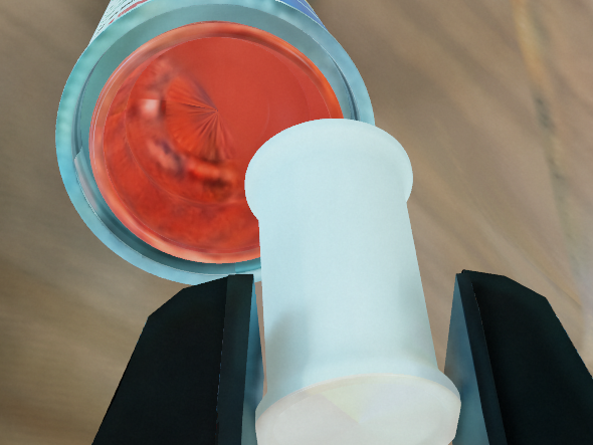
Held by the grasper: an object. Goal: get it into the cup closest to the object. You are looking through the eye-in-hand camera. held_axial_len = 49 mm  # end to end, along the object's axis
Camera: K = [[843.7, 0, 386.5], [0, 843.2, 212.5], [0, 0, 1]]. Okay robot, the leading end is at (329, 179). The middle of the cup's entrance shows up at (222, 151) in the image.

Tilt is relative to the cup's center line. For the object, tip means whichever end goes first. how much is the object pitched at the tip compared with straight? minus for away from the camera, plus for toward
+23°
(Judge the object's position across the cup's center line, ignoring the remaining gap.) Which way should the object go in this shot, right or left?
It should go left.
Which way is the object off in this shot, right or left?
It's off to the right.
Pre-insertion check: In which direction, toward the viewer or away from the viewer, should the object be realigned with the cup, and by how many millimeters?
Toward the viewer, 4 mm
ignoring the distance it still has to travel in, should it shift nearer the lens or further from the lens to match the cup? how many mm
nearer the lens, 4 mm
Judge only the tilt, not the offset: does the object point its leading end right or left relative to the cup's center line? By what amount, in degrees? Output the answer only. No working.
right, 7 degrees
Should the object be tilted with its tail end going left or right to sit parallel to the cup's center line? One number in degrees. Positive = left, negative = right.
-7
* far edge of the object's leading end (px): (342, 232)
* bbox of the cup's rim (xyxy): [101, 38, 334, 254]
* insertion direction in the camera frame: [-0.21, -0.40, 0.89]
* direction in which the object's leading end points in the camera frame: [-0.13, -0.74, 0.67]
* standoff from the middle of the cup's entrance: 15 mm
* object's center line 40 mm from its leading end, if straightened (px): (372, 288)
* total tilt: 24 degrees
